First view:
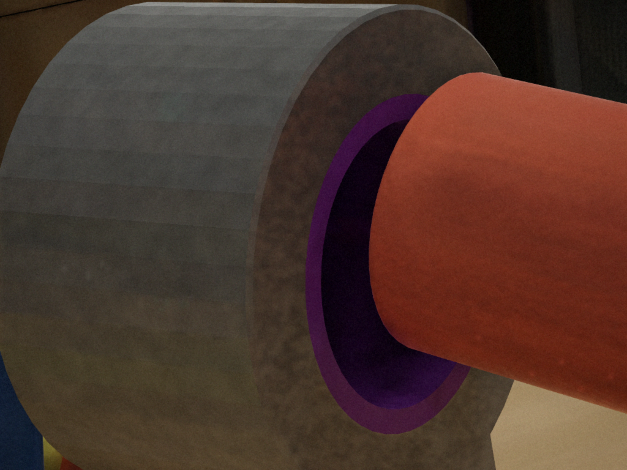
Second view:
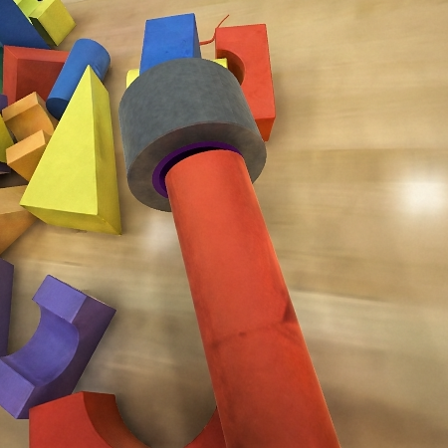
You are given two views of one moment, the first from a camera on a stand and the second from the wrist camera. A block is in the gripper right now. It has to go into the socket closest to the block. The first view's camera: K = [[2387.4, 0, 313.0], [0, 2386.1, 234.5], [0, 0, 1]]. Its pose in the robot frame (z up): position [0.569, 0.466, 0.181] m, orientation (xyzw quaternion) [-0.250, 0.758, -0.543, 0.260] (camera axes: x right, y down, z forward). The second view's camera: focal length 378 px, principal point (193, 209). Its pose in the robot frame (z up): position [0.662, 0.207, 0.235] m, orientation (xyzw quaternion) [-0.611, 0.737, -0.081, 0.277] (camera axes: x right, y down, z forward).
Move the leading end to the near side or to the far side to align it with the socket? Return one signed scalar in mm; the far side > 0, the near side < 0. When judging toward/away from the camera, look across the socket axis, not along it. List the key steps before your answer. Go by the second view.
The second view: leading end at (204, 172), socket at (198, 174)
The first view: leading end at (449, 211), socket at (407, 264)
Let g be the gap along the axis, d the offset away from the second view's camera, and s the offset to the right in the second view
s ≈ 3.0 mm
In the second view it looks -0.2 mm out along the axis: 0.8 g + 0.6 d - 0.01 s = -0.2
In the first view it looks -7.4 mm across the axis (down is positive): 0.98 d - 0.22 s = -7.4
Solving: g = 4.9 mm, d = -6.9 mm
=> +6.9

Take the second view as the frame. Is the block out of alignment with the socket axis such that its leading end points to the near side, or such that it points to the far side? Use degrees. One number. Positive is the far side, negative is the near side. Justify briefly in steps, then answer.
If it were straight, the block would be seen about 53° from end-on
It's seen about 63° from end-on
Its tail end leans 63 - 53 = 10° to the far side, so its leading end points to the near side
=> -10

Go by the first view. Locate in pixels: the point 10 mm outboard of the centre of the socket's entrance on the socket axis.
(471, 269)

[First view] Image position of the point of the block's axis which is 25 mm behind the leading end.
(616, 254)

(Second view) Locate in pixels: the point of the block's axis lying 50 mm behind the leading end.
(233, 276)

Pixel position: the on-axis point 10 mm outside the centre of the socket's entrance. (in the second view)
(203, 190)

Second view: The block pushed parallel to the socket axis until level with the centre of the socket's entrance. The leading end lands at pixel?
(202, 164)

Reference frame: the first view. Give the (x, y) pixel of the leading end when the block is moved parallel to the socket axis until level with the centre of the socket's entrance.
(418, 209)

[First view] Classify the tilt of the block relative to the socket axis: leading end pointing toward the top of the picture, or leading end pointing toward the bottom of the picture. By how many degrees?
up, 9°

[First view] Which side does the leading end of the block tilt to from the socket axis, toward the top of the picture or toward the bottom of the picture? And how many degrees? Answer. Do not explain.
up, 9°
